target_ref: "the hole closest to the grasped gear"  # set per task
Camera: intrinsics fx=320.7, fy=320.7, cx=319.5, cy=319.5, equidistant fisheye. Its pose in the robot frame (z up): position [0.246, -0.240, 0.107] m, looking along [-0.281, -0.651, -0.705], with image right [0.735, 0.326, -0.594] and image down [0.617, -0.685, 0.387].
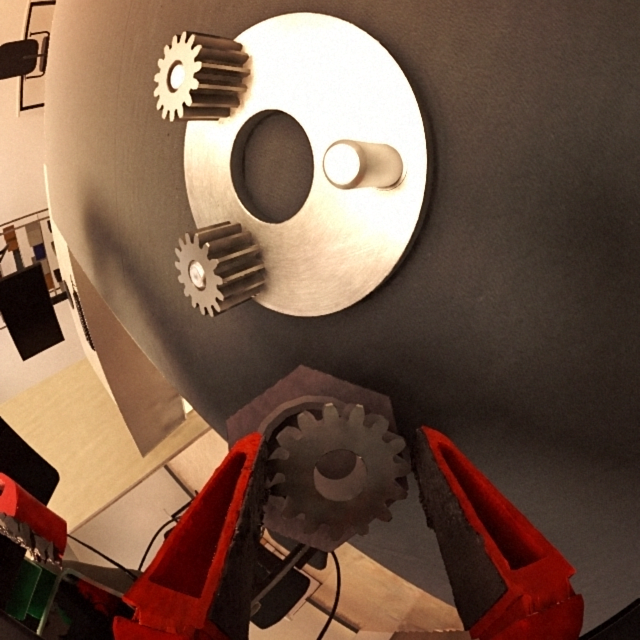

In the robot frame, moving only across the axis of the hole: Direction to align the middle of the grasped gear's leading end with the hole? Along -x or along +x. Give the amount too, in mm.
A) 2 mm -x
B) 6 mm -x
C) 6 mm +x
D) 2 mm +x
B
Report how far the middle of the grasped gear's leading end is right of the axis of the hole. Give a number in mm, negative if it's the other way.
8
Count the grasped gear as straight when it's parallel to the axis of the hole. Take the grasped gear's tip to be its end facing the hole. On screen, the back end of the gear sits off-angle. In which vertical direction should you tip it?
Up
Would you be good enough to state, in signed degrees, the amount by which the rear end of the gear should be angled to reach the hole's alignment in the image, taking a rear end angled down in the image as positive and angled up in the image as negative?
-13°
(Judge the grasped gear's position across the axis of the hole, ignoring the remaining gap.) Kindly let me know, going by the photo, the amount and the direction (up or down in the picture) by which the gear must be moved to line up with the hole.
Up, 1 mm
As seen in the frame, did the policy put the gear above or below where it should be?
Below
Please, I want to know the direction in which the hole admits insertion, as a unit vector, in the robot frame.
[0.04, -0.89, -0.46]
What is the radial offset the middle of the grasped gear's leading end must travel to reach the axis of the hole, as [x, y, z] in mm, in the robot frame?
[-6.2, -2.2, 3.8]
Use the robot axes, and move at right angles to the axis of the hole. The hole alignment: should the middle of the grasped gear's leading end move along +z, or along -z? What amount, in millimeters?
+z, 4 mm
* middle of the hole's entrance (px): [314, 457]
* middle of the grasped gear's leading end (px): [335, 459]
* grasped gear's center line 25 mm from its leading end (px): [340, 475]
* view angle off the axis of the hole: 3°
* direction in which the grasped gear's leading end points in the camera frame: [-0.01, 0.25, 0.97]
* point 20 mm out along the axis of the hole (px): [313, 455]
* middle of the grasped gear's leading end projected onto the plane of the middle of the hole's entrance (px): [335, 460]
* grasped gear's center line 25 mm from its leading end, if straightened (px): [338, 456]
